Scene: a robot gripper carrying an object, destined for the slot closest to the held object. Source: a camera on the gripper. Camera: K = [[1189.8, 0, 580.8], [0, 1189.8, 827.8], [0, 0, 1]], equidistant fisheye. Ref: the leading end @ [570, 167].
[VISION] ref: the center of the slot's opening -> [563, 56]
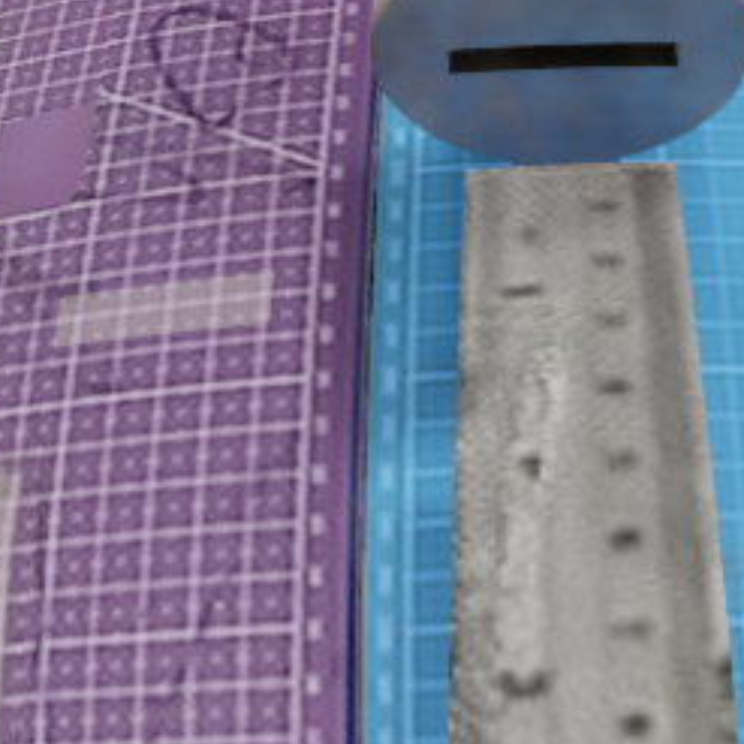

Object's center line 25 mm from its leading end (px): [575, 303]
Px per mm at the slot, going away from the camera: 4.9
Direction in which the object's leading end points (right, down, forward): [-0.03, -0.95, 0.32]
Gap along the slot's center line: 16.2 mm
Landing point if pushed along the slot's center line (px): [566, 76]
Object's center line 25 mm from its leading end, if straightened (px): [577, 332]
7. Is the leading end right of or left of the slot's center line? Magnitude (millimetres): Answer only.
0.2 mm right
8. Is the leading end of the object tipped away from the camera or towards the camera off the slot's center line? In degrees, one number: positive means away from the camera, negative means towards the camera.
13
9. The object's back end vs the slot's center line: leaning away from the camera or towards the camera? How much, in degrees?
13° towards
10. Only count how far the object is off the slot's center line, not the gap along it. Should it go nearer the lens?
Yes
